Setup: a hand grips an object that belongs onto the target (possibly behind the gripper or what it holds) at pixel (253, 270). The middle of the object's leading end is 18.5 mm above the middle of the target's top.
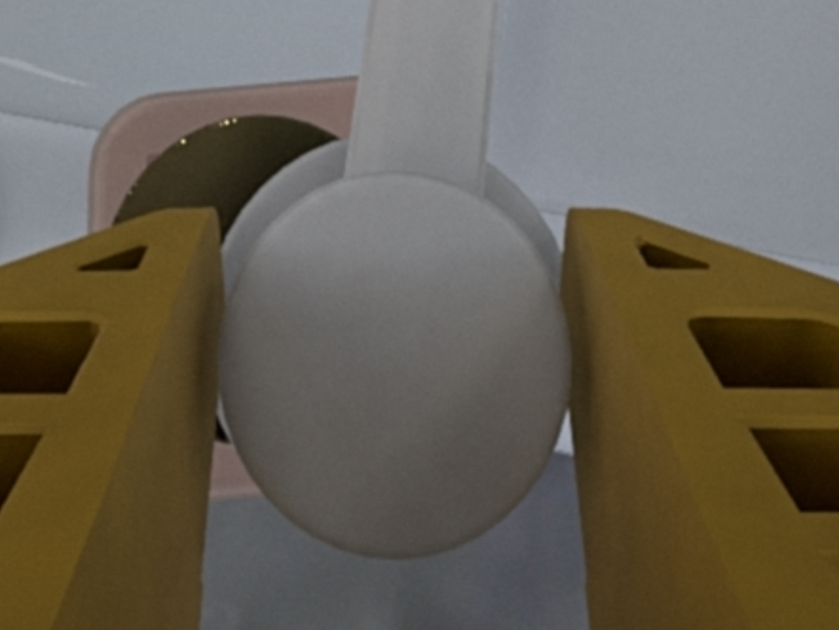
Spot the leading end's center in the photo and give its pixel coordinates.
[390, 323]
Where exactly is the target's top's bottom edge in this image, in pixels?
[246, 447]
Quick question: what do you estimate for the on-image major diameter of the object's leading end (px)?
405 px
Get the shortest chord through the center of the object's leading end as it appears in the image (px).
371 px
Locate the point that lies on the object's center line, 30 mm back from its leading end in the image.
[393, 345]
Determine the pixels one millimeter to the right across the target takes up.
7.6
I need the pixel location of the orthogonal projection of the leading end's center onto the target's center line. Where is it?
[234, 267]
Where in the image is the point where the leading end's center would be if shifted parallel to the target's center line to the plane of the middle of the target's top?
[389, 319]
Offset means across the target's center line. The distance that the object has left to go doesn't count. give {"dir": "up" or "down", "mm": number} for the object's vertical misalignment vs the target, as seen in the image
{"dir": "down", "mm": 5.9}
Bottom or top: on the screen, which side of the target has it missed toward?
bottom
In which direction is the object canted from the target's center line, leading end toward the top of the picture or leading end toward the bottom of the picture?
up
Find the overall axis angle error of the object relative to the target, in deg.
2 degrees
